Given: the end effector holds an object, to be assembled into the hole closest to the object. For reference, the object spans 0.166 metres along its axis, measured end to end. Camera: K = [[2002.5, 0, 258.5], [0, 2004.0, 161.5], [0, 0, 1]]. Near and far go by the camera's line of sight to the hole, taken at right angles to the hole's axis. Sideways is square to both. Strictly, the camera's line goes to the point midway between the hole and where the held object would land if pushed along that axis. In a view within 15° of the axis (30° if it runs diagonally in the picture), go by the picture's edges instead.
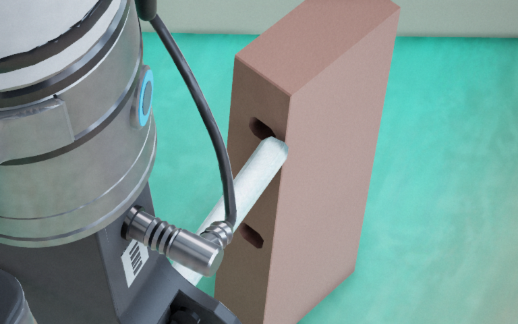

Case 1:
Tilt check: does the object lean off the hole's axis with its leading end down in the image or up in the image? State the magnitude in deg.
Up, 12 deg
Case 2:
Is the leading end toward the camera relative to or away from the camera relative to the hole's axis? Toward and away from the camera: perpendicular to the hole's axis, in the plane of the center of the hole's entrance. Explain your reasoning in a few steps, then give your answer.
Leading end at (277, 145), hole at (262, 131)
Gap along the axis ≈ 1.5 mm
Pushed straight in, it lands at (280, 143)
Its miss has a component of 6.6 px toward the camera
Scale that way ≈ 1.53 px/mm
Offset = 6.6 / 1.53 = 4.3 mm
Final answer: Toward
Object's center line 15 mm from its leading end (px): (255, 176)
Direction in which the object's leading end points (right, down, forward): [0.49, -0.68, 0.55]
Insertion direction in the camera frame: [0.67, -0.55, 0.51]
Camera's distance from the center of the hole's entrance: 67.8 cm
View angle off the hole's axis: 59 deg
